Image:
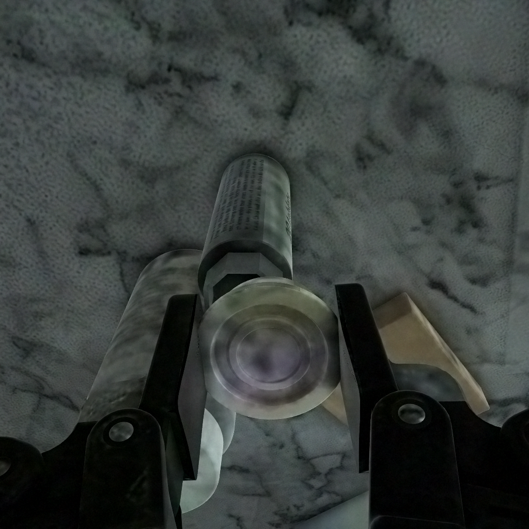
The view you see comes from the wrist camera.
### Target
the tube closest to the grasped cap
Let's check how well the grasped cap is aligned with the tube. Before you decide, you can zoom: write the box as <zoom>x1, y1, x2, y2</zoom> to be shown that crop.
<zoom>150, 210, 390, 450</zoom>
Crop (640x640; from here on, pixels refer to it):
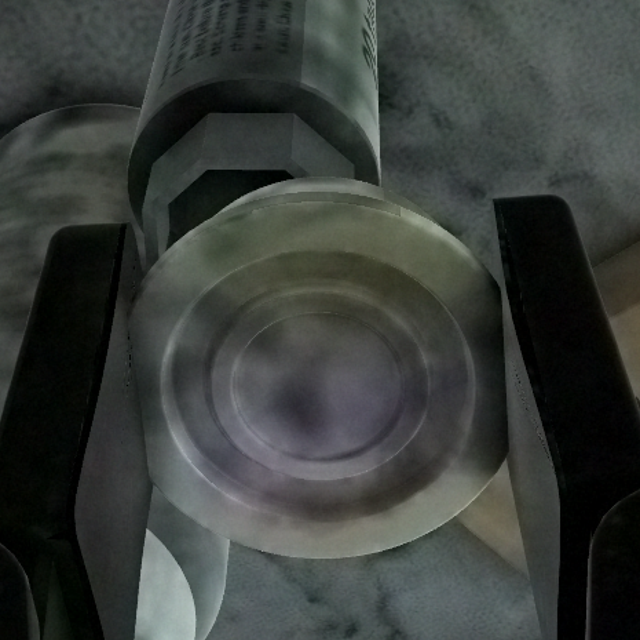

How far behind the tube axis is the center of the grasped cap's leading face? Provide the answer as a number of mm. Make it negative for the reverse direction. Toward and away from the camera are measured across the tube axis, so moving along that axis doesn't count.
-5.2

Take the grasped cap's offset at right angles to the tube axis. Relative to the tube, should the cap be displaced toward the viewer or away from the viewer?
Away from the viewer

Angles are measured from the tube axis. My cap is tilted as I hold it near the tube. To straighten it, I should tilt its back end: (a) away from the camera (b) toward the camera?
a

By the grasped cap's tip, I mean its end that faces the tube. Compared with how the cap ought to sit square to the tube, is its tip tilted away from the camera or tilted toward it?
Away from the camera

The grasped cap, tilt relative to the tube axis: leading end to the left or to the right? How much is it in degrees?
1 degree right
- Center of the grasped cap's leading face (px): (322, 316)
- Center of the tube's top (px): (249, 247)
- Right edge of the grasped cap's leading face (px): (476, 328)
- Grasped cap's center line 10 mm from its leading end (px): (319, 373)
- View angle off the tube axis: 35 degrees
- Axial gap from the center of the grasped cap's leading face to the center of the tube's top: 17.6 mm
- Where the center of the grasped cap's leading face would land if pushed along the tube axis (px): (325, 211)
